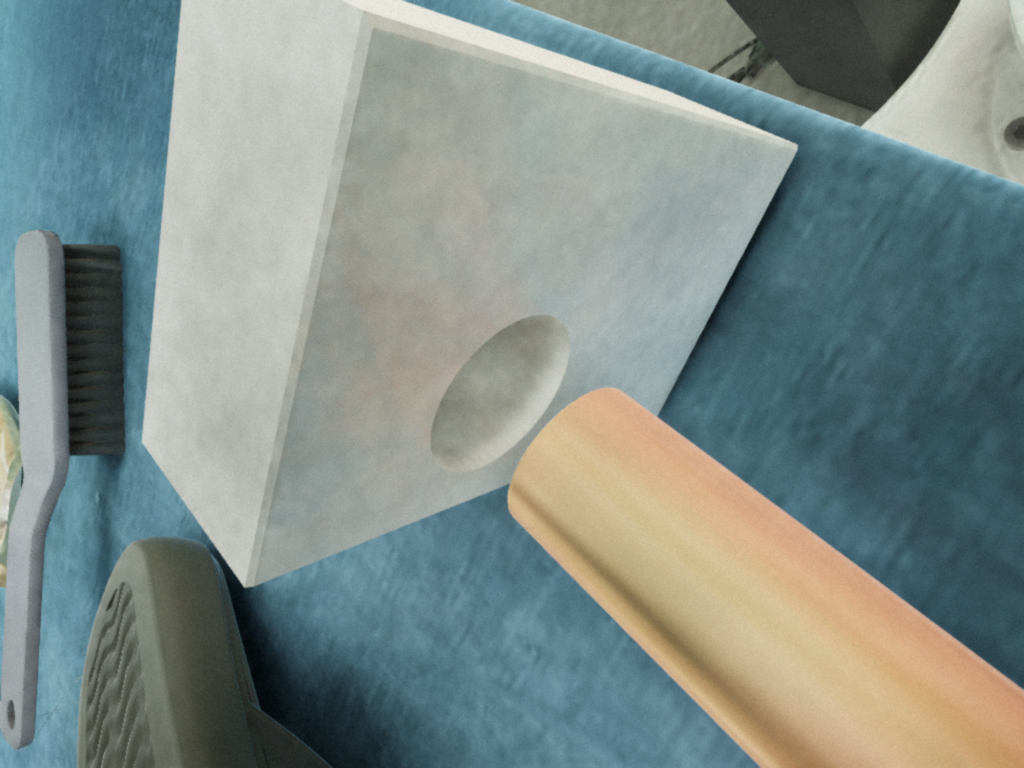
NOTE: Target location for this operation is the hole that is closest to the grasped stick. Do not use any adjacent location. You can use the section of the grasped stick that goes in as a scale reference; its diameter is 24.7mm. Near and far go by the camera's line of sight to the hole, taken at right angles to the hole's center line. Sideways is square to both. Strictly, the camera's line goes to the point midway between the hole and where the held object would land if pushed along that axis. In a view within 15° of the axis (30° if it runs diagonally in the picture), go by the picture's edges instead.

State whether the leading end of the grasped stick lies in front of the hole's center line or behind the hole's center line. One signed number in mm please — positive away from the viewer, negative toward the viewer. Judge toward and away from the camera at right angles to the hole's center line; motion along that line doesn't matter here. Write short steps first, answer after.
Leading end at [567, 453], hole at [504, 397]
Gap along the axis ≈ 7.2 mm
Pushed straight in, it lands at [533, 425]
Its miss has a component of 40.2 px away from the viewer
Scale that way ≈ 3.18 px/mm
Offset = 40.2 / 3.18 = 12.6 mm
Final answer: 12.6
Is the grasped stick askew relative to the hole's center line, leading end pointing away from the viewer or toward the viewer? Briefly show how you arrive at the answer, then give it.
If it were straight, the grasped stick would be seen about 68° from end-on
It's seen about 66° from end-on
Its tail end leans 68 - 66 = 2° toward the viewer, so its leading end points away from the viewer
Final answer: away
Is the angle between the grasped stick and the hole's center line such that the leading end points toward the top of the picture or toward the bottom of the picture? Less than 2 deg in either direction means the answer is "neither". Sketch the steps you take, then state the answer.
Leading end at [567, 453]
30 mm back along its center line: [735, 598]
If it were straight, that would be at [739, 594]
The difference has a component of 5.9 px toward the bottom of the picture
At about 7.98 px/mm, that's 5.9 / 7.98 = 0.7 mm
Its tail end leans asin(0.7 / 30) = 1° that way, so its leading end points toward the top of the picture
Final answer: neither
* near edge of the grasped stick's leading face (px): [538, 430]
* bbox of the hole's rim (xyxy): [430, 315, 569, 471]
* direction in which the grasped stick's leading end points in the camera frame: [-0.66, -0.55, 0.51]
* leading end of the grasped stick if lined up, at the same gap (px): [541, 427]
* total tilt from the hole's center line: 2 deg
